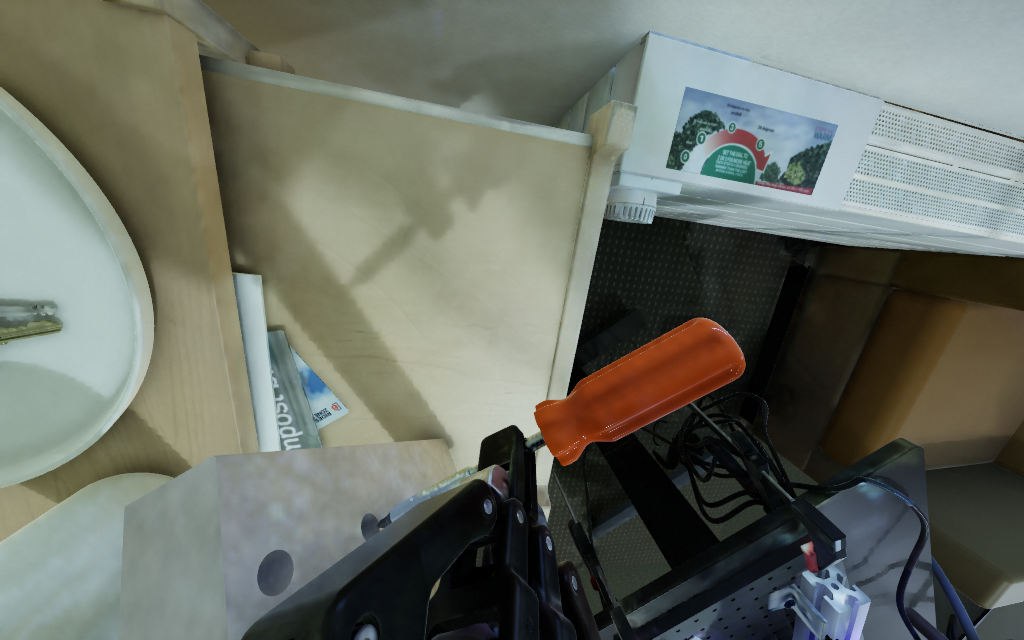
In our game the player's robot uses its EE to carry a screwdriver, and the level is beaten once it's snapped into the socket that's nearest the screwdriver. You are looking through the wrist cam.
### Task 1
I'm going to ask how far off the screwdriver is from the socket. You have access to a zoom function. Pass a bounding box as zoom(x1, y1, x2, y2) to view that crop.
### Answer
zoom(350, 490, 450, 590)
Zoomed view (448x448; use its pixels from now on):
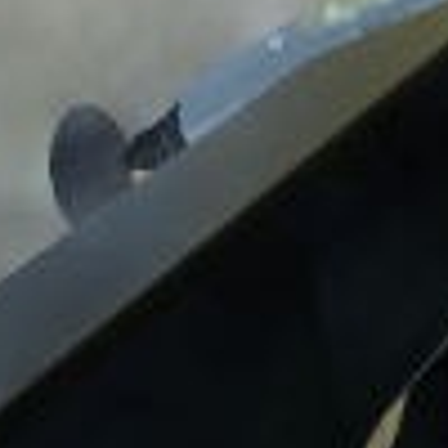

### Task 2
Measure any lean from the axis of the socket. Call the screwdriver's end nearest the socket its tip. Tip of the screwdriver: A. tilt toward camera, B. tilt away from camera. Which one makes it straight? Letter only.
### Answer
A

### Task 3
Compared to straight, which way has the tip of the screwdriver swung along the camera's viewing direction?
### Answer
Away from the camera

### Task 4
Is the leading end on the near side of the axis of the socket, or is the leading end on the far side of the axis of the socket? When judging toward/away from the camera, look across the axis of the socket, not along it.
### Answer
Far side

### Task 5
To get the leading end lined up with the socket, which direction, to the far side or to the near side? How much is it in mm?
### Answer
Near side, 3.4 mm

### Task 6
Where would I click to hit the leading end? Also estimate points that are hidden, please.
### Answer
(123, 161)

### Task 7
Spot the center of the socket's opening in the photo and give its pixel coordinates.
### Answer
(92, 169)

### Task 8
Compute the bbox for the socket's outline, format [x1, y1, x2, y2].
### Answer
[49, 104, 132, 238]

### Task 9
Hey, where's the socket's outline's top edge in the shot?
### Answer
(74, 107)

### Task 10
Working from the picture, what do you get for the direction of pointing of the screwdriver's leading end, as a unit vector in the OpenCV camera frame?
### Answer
[-0.84, 0.52, 0.16]

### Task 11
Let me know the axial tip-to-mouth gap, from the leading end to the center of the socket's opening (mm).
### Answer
1.4 mm

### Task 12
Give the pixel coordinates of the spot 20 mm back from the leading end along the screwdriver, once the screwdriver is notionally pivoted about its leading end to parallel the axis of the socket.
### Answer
(271, 78)

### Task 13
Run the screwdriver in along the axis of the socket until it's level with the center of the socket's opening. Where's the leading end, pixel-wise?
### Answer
(113, 166)
